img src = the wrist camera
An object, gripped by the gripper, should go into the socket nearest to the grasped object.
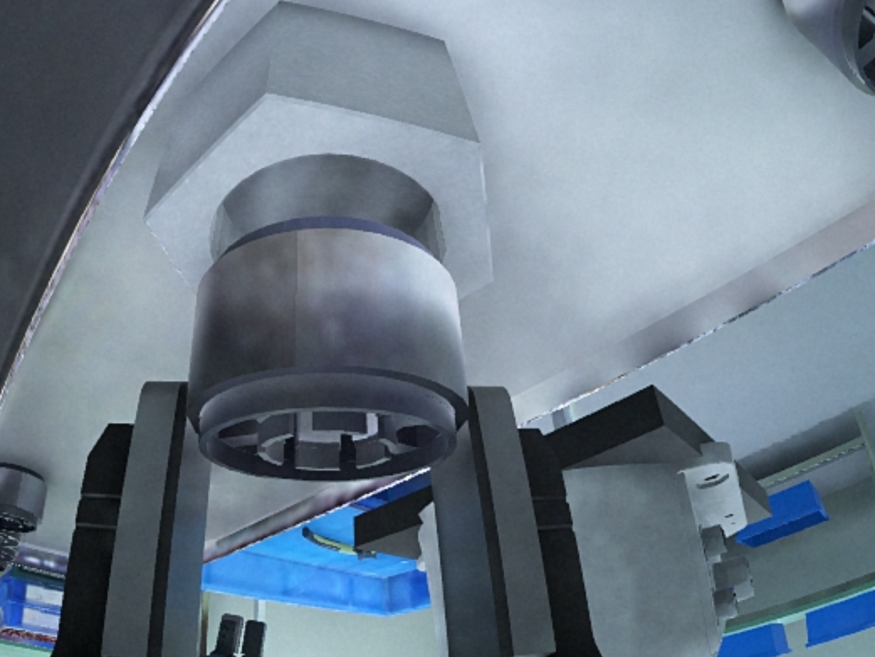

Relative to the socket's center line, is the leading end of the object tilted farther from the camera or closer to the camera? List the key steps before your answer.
Leading end at (326, 287)
20 mm back along its center line: (327, 422)
If it were straight, that would be at (327, 412)
The difference has a component of 11.8 px farther from the camera
At about 3.85 px/mm, that's 11.8 / 3.85 = 3.1 mm
Its rear end leans asin(3.1 / 20) = 9° that way, so its leading end points closer to the camera
Answer: closer
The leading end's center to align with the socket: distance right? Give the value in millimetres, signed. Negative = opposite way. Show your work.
Leading end at (326, 287), socket at (328, 249)
Gap along the axis ≈ 11.7 mm
Pushed straight in, it lands at (326, 230)
Its miss has a component of 1.9 px left
Scale that way ≈ 6.45 px/mm
Offset = 1.9 / 6.45 = 0.3 mm
Answer: +0.3
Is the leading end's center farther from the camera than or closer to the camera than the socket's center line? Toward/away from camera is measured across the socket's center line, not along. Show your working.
Leading end at (326, 287), socket at (328, 249)
Gap along the axis ≈ 11.7 mm
Pushed straight in, it lands at (326, 230)
Its miss has a component of 18.6 px closer to the camera
Scale that way ≈ 4.55 px/mm
Offset = 18.6 / 4.55 = 4.1 mm
Answer: closer
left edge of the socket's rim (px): (210, 252)
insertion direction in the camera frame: [0.00, -0.88, 0.48]
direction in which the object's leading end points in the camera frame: [0.00, -0.94, 0.34]
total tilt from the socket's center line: 9°
